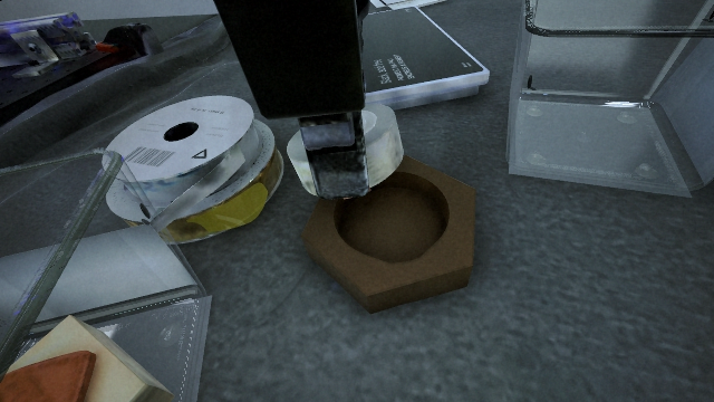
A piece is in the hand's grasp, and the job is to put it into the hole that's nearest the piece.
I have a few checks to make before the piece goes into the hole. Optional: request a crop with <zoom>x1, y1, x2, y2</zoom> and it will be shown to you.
<zoom>230, 50, 500, 320</zoom>
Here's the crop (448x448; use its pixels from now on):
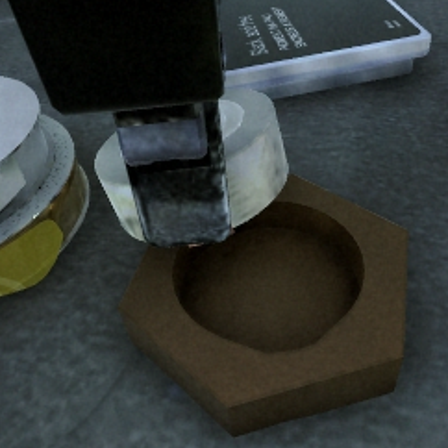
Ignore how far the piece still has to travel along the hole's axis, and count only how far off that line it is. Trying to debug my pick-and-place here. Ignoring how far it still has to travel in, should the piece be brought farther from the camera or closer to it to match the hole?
Closer
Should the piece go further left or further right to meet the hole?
right
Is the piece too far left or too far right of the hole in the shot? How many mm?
Left, 16 mm
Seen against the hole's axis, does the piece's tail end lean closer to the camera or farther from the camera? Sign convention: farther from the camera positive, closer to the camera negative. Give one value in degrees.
+9
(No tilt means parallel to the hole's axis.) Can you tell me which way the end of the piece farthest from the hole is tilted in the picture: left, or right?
Left
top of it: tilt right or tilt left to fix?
right
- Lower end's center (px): (202, 190)
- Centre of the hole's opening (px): (266, 266)
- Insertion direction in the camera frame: [0.12, 0.69, 0.72]
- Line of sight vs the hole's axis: 42°
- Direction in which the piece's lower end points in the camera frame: [0.29, 0.76, 0.58]
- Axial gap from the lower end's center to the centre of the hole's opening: 10 mm
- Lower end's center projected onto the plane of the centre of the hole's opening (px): (206, 215)
